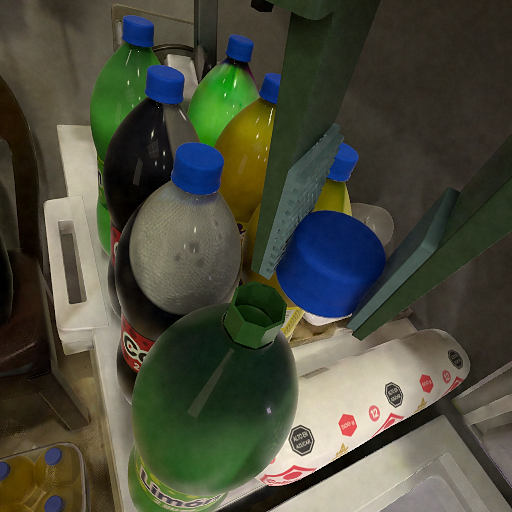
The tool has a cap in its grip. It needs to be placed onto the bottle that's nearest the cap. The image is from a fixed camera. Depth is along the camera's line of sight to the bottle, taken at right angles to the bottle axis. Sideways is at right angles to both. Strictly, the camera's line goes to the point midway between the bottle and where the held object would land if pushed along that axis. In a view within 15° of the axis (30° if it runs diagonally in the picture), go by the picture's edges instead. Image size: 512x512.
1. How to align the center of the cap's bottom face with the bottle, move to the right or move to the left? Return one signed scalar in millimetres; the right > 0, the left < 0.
-14.9

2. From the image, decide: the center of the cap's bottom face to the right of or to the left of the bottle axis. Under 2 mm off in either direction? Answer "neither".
right

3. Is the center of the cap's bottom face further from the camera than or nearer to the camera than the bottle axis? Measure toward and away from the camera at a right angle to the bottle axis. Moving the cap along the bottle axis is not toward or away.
nearer

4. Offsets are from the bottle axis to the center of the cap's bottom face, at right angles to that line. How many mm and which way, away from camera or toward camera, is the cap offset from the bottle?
4.5 mm toward the camera.

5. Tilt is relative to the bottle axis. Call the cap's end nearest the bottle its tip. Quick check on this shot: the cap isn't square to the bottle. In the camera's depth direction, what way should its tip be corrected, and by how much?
Toward the camera, 5°

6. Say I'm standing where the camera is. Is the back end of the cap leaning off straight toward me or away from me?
Toward
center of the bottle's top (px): x=259, y=304
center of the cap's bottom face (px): x=320, y=277
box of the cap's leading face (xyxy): [275, 242, 364, 318]
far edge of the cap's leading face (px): x=334, y=249
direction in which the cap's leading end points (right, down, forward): [-0.22, 0.63, 0.74]
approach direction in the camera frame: [-0.27, 0.67, 0.69]
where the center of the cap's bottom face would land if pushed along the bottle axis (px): x=286, y=330
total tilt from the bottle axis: 5°
